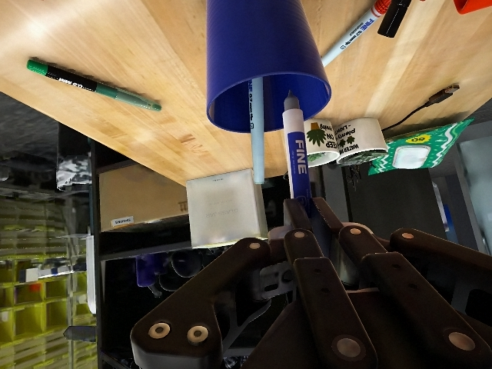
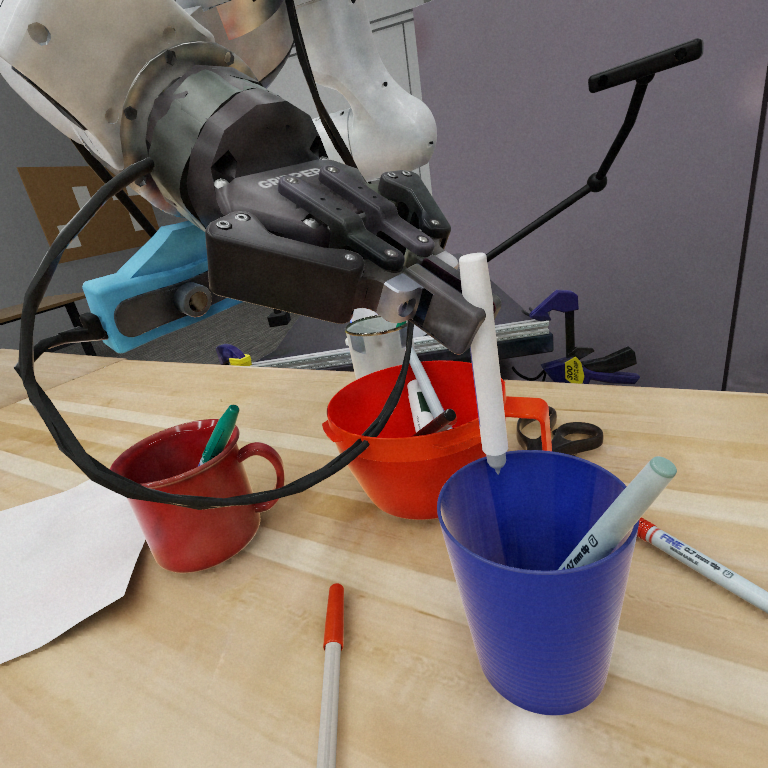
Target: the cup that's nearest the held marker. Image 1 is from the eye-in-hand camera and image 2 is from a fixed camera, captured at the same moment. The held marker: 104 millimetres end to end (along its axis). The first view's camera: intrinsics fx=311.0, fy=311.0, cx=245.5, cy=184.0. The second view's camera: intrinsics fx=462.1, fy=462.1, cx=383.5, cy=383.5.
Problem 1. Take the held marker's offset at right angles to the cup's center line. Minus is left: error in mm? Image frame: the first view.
15 mm
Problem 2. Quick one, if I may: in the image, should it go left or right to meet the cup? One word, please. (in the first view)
left
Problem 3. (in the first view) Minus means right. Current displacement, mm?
-15 mm
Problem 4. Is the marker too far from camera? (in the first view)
No
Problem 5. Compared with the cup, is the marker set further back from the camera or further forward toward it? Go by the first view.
Further forward
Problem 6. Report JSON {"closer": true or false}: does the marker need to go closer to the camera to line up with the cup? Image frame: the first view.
{"closer": false}
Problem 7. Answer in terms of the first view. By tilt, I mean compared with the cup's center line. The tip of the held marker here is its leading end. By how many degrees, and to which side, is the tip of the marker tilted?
4° to the right
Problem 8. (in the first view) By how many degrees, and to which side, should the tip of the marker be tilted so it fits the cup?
4° to the left
